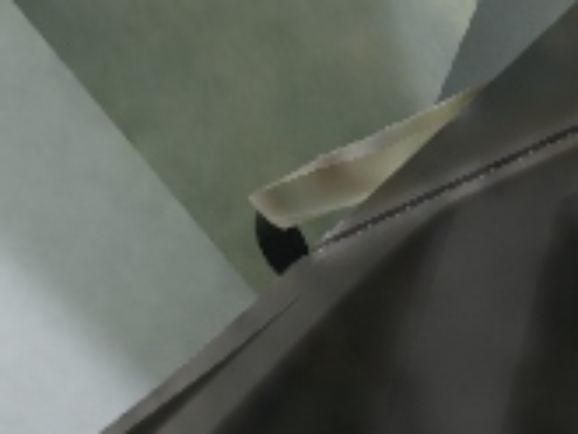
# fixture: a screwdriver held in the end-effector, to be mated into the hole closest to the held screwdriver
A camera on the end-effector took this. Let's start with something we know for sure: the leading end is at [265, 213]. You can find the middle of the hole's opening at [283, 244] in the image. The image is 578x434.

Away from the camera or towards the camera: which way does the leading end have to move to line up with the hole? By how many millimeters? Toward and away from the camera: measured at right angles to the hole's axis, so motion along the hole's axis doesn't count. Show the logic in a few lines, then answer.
Leading end at [265, 213], hole at [283, 244]
Gap along the axis ≈ 6.0 mm
Pushed straight in, it lands at [195, 250]
Its miss has a component of 81.7 px towards the camera
Scale that way ≈ 8.9 px/mm
Offset = 81.7 / 8.9 = 9.2 mm
Answer: 9.2 mm away

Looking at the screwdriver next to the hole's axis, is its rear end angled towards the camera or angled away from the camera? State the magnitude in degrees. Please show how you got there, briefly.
Leading end at [265, 213]
10 mm back along its center line: [376, 164]
If it were straight, that would be at [389, 147]
The difference has a component of 16.0 px towards the camera
At about 8.28 px/mm, that's 16.0 / 8.28 = 1.9 mm
Its rear end leans asin(1.9 / 10) = 11° that way, so its leading end points away from the camera
Answer: 11 degrees towards

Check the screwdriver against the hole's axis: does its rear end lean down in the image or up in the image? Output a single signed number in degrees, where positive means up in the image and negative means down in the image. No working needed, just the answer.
-3

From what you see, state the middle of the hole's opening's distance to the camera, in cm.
12.2 cm
